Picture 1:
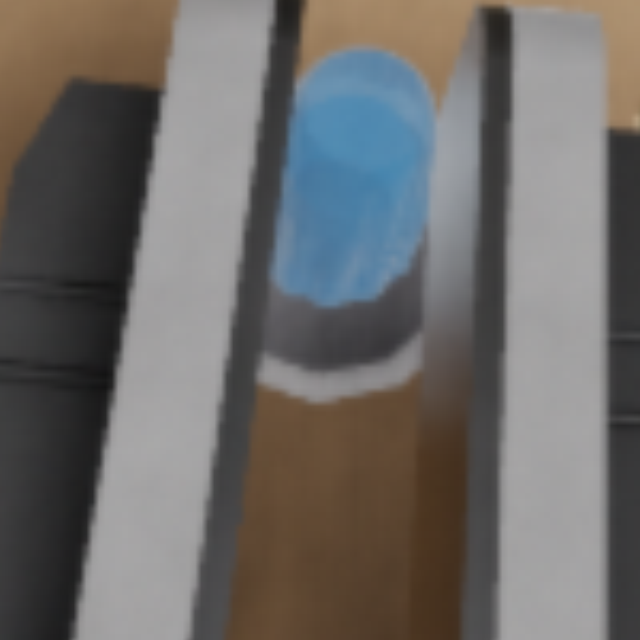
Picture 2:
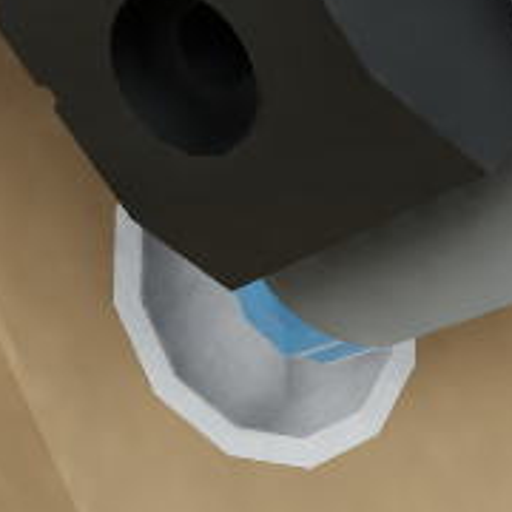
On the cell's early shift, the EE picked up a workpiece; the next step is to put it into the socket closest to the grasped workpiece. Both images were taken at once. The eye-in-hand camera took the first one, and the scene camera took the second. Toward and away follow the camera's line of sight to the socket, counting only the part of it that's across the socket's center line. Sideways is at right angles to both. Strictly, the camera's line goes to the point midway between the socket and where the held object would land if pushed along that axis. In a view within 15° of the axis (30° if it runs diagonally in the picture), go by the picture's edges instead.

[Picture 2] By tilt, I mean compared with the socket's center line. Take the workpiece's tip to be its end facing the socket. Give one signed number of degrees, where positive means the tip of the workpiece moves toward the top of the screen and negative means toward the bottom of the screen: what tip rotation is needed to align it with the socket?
-4.5

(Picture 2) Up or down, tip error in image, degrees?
Up 4.5°
